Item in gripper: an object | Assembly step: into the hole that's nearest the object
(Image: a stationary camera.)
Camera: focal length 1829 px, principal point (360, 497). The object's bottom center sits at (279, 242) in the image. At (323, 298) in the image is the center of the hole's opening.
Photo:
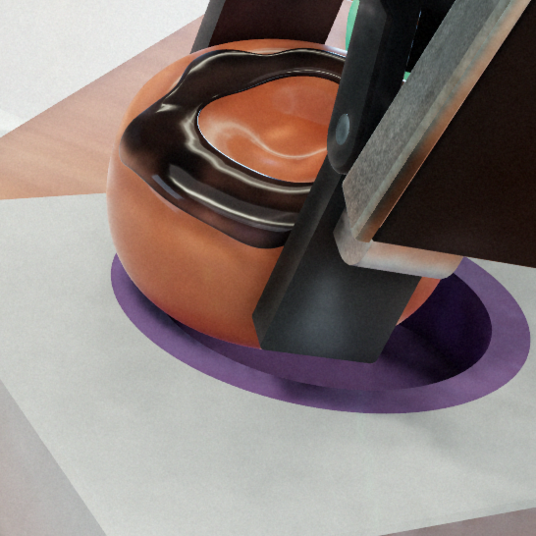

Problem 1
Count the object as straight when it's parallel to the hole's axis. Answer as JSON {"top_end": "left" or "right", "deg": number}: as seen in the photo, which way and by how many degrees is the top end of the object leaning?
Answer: {"top_end": "left", "deg": 3}
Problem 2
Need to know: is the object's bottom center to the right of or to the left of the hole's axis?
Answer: left
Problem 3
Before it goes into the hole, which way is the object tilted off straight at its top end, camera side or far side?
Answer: Camera side
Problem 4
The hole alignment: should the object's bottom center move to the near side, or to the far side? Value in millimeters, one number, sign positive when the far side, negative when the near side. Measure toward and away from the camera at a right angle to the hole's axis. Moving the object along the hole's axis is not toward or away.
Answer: -2
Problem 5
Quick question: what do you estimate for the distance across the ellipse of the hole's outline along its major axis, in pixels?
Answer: 345
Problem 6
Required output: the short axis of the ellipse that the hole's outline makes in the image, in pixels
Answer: 161
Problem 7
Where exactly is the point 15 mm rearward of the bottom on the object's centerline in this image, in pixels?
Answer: (286, 175)
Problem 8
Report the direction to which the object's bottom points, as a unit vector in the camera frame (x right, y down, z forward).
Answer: [-0.12, 0.66, 0.75]
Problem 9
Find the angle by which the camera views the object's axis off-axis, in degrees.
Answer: 49
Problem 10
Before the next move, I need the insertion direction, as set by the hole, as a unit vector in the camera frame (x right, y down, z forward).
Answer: [-0.18, 0.81, 0.55]
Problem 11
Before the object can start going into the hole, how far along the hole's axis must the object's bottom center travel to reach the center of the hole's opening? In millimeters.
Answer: 8 mm
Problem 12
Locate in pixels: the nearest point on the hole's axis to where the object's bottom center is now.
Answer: (331, 256)
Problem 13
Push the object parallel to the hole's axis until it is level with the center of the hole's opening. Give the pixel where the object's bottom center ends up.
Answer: (271, 284)
